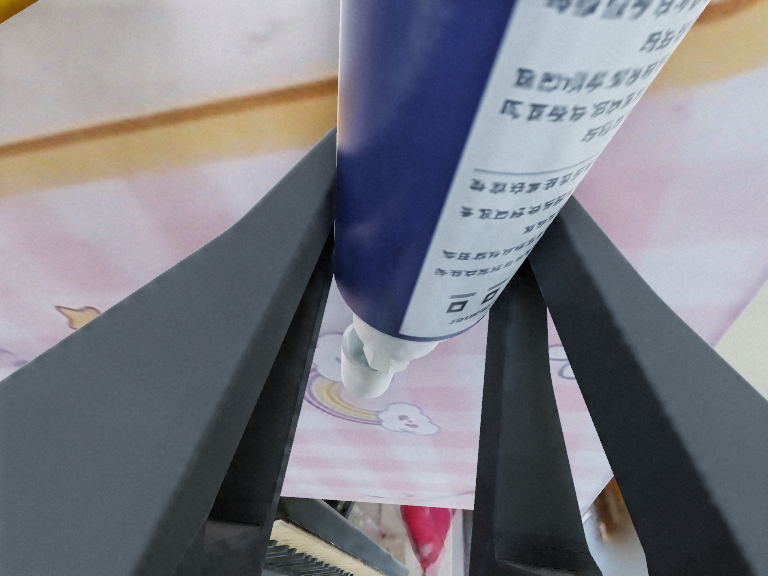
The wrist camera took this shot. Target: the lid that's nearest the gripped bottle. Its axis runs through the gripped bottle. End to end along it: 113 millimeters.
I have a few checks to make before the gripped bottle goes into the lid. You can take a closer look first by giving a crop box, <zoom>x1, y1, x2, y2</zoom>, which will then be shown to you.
<zoom>240, 230, 480, 470</zoom>
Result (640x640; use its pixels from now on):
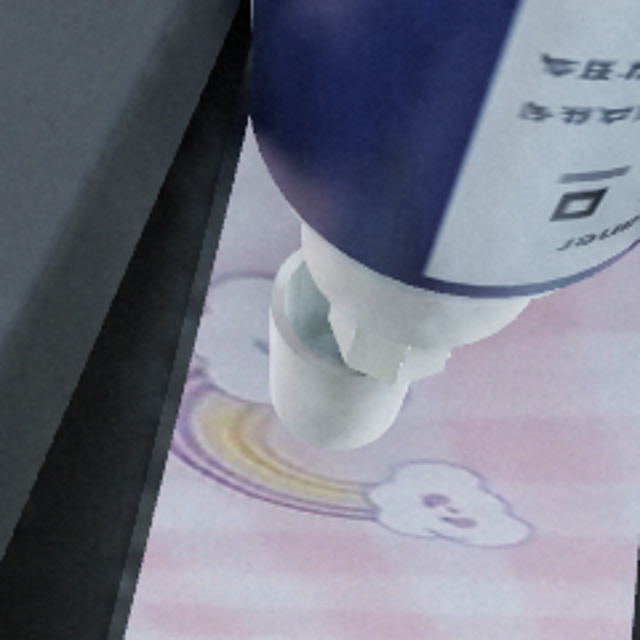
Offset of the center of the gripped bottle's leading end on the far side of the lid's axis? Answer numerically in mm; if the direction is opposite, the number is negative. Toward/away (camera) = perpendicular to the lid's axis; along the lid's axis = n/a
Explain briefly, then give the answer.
Leading end at [395, 322], lid at [353, 302]
Gap along the axis ≈ 6.5 mm
Pushed straight in, it lands at [387, 351]
Its miss has a component of 40.2 px to the near side
Scale that way ≈ 7.96 px/mm
Offset = 40.2 / 7.96 = 5.1 mm
Answer: -5.1
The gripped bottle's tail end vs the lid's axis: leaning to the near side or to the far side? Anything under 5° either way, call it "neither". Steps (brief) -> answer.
If it were straight, the gripped bottle would be seen about 30° from end-on
It's seen about 23° from end-on
Its tail end leans 30 - 23 = 7° to the near side, so its leading end points to the far side
Answer: near side
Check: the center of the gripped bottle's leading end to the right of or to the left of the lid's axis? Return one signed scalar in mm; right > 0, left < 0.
4.9
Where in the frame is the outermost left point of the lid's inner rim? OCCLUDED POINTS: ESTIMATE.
[285, 287]
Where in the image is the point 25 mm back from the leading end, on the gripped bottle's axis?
[432, 211]
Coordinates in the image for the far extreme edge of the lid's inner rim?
[366, 246]
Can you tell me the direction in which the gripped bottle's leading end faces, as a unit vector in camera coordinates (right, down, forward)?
[-0.12, 0.51, 0.85]
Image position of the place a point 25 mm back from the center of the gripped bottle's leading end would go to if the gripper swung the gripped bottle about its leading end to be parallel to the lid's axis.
[431, 183]
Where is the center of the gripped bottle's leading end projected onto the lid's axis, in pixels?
[358, 272]
